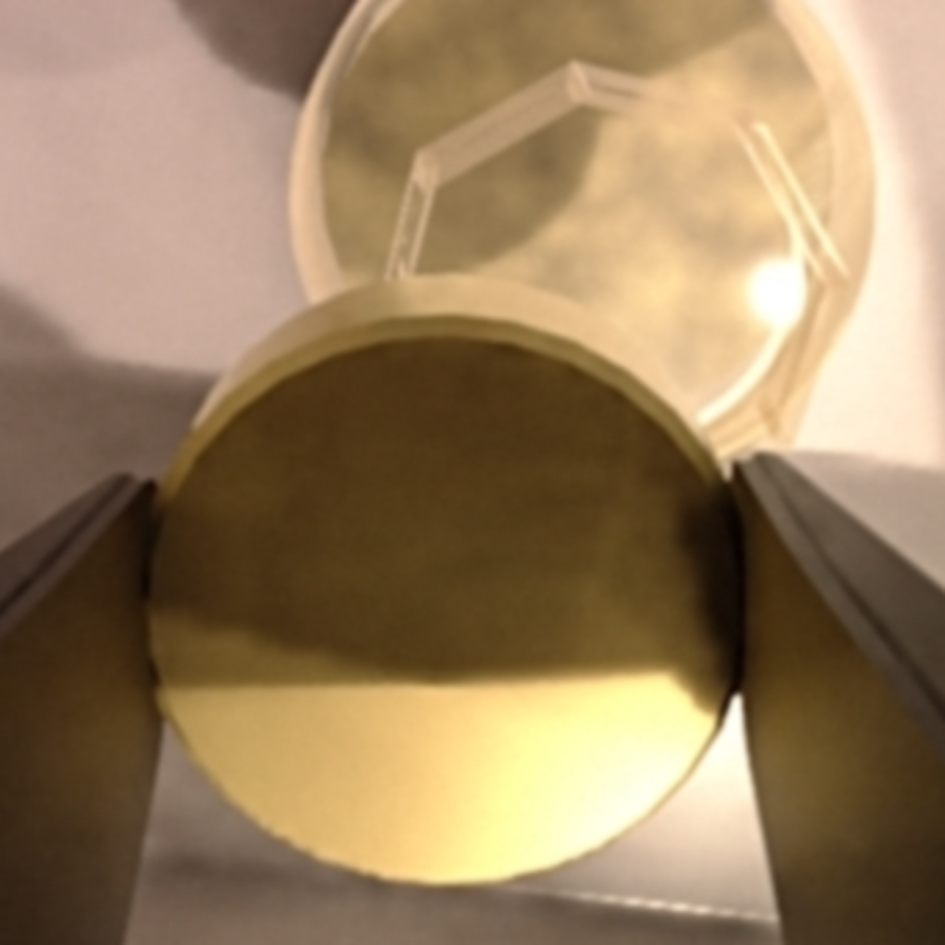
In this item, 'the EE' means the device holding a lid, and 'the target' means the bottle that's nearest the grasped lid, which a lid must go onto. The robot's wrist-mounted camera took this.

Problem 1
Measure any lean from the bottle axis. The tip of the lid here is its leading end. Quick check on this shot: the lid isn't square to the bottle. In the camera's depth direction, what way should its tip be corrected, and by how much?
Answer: Toward the camera, 4°
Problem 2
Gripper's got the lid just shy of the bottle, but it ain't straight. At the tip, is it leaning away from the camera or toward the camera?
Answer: Away
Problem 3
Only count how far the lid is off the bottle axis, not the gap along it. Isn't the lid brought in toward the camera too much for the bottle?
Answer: No
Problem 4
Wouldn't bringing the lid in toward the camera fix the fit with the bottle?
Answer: Yes
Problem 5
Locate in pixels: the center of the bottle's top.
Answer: (610, 314)
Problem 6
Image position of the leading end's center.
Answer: (448, 546)
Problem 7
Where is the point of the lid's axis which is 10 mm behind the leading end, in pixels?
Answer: (443, 619)
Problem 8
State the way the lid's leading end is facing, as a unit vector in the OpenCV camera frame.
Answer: [0.02, -0.21, 0.98]
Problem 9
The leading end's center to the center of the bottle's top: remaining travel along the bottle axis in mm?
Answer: 4 mm
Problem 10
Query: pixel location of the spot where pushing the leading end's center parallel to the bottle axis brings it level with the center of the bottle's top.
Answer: (449, 514)
